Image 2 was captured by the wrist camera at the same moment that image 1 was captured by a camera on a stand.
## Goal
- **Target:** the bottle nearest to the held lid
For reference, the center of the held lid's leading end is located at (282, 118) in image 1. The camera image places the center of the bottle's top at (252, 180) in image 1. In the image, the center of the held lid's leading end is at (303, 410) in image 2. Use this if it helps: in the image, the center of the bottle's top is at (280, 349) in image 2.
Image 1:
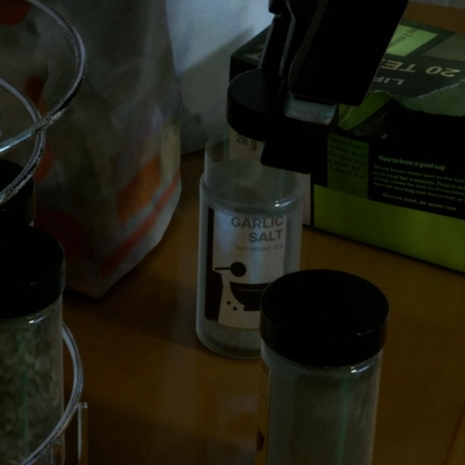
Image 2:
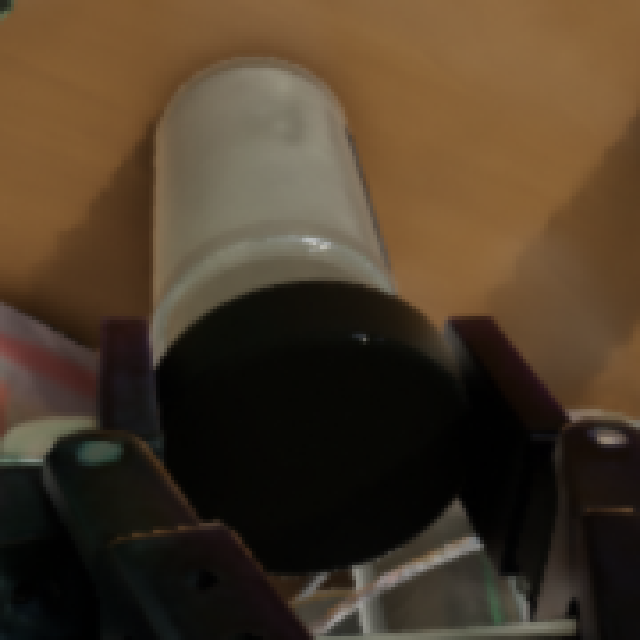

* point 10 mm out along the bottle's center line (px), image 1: (253, 158)

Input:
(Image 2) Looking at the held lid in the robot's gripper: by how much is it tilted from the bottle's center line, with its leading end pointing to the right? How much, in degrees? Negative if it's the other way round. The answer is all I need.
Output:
-1
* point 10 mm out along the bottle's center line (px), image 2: (285, 387)

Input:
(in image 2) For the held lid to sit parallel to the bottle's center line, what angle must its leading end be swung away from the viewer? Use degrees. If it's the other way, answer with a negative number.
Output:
0
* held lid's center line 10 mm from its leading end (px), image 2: (311, 457)

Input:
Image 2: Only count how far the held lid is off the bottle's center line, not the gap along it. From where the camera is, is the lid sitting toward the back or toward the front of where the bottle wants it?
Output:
front

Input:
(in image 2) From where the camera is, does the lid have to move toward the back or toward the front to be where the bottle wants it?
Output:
back
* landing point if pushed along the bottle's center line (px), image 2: (286, 296)
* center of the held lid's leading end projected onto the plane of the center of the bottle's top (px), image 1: (278, 180)
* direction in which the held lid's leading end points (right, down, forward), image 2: [-0.01, -0.46, 0.89]
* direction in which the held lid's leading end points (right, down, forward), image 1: [-0.03, 0.85, 0.52]
